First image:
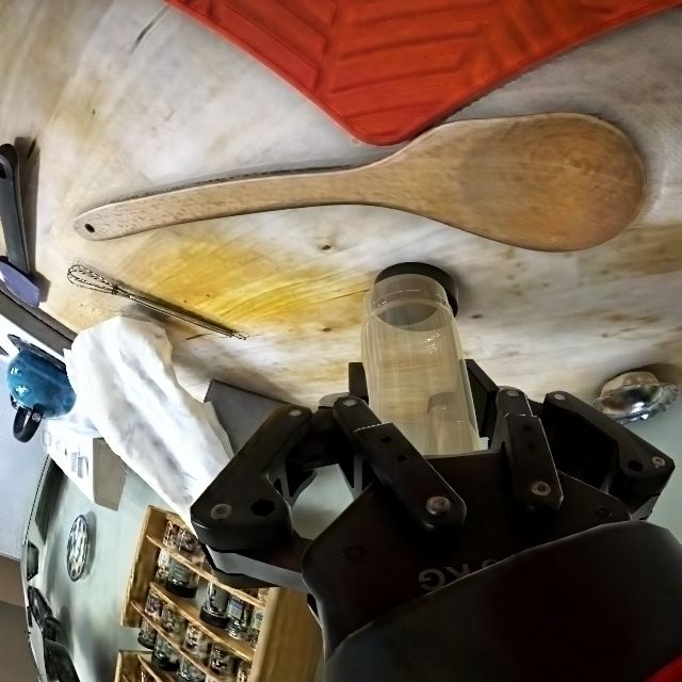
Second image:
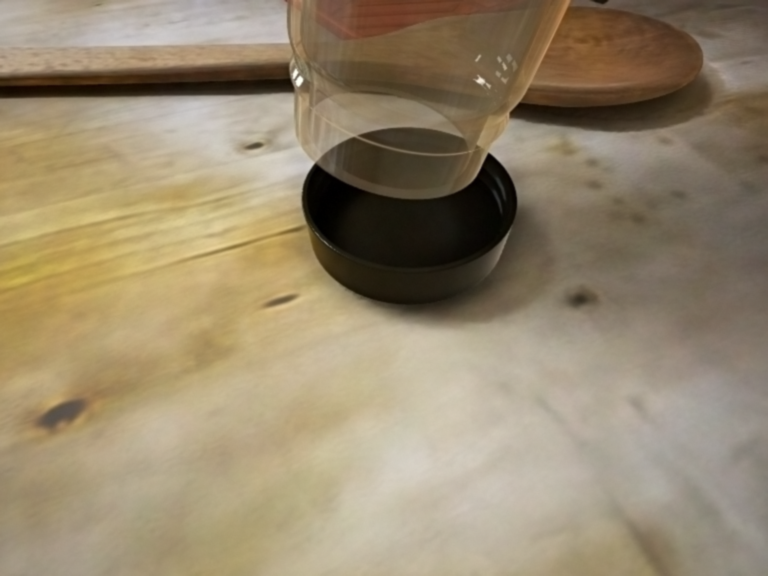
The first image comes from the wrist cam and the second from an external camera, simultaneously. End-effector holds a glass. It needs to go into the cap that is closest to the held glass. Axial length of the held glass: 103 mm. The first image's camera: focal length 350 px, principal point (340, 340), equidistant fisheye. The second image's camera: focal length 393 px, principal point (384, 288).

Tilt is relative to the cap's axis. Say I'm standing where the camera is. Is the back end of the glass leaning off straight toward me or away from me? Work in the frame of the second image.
Away
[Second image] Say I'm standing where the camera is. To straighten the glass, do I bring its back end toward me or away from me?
Toward
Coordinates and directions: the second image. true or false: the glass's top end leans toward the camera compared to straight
false
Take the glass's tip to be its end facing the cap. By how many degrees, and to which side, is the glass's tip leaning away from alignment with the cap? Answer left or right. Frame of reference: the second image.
12 degrees, left
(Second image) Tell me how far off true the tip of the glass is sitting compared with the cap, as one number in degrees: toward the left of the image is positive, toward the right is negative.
12°
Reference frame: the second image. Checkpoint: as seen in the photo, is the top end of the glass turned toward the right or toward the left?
right
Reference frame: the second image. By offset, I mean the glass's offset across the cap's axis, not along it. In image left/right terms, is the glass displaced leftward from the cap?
Yes
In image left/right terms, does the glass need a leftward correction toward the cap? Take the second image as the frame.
No
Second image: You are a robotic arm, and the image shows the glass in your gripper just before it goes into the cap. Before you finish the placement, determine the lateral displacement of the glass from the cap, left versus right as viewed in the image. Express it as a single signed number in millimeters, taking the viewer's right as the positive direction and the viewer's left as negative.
-4.5 mm
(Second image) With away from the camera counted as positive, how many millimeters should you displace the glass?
-11.3 mm
